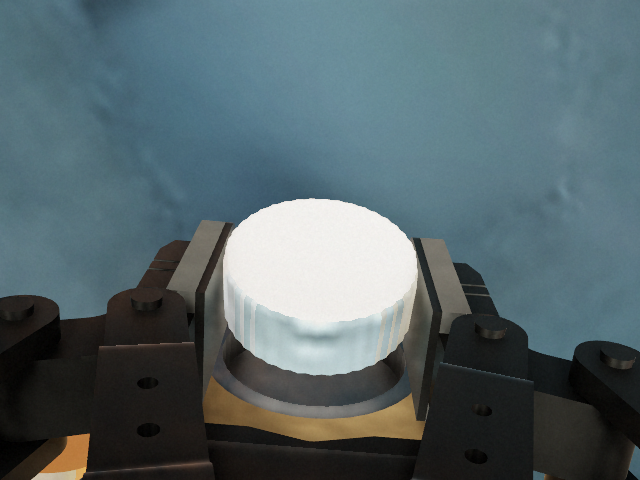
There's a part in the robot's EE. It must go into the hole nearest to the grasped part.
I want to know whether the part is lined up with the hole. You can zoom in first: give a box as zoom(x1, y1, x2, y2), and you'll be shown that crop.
zoom(80, 90, 470, 480)
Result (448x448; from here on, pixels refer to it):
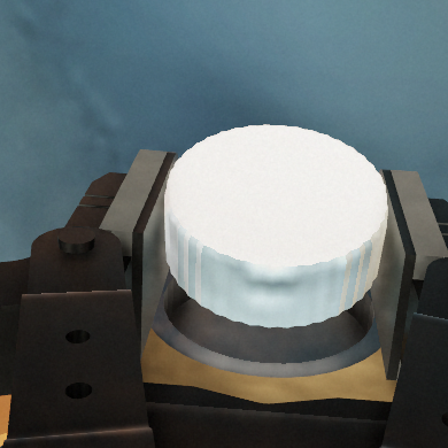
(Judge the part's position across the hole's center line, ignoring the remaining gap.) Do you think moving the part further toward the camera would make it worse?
Yes
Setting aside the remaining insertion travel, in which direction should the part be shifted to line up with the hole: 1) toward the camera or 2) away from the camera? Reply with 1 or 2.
2
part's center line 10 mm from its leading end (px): (276, 205)
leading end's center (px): (273, 246)
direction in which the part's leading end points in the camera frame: [-0.06, 0.78, 0.62]
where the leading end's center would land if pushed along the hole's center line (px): (266, 332)
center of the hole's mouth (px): (269, 300)
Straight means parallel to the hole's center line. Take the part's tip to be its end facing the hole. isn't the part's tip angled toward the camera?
no
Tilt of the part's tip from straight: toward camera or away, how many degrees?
Away, 16°
